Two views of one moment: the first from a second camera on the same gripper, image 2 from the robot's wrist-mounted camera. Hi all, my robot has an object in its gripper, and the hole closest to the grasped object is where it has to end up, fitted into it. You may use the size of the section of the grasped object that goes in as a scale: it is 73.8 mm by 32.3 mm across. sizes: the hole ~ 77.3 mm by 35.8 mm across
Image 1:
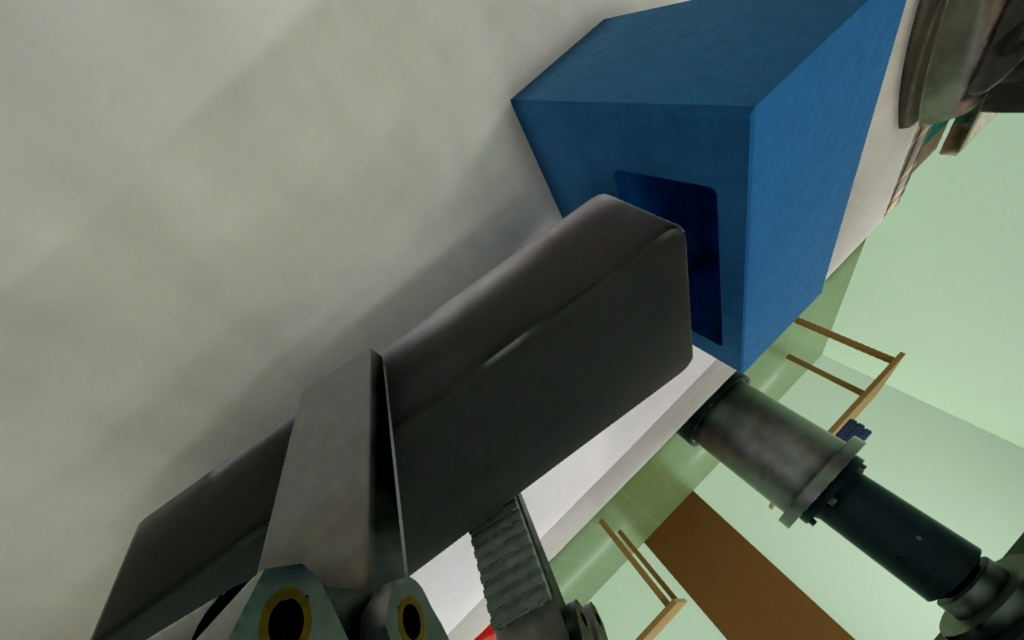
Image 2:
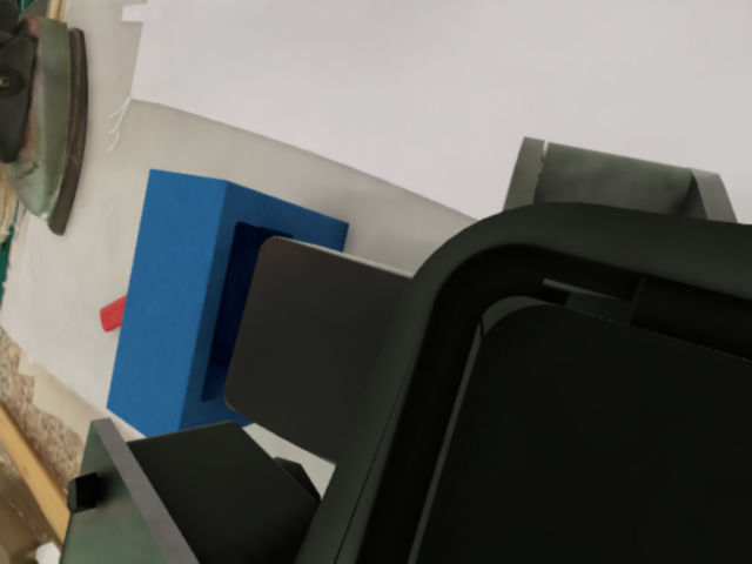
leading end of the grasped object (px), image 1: (657, 283)
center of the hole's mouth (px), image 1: (673, 267)
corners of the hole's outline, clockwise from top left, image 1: (610, 166), (716, 188), (722, 347), (650, 307)
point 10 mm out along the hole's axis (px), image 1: (654, 285)
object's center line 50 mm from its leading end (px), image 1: (544, 365)
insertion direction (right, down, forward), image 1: [0.73, -0.68, 0.08]
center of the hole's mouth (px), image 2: (250, 312)
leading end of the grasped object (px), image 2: (264, 317)
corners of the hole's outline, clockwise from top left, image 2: (236, 220), (294, 234), (262, 385), (199, 403)
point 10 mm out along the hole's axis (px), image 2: (267, 318)
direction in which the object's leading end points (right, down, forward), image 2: [-0.89, -0.29, 0.34]
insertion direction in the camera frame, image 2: [-0.86, -0.23, 0.46]
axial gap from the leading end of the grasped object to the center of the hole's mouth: 9 mm
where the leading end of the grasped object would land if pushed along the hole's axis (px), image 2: (250, 312)
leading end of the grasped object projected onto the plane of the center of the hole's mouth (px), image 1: (673, 267)
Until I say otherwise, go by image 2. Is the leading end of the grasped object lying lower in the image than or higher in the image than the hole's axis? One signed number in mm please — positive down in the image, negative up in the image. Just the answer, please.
0
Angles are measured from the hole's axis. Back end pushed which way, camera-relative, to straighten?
Toward the camera.
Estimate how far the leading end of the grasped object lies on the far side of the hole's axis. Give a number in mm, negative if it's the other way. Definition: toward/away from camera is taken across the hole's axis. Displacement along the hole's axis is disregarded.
0
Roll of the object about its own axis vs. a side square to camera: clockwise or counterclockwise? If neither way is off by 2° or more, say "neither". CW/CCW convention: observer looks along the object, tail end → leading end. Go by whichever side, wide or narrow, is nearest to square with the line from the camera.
counterclockwise
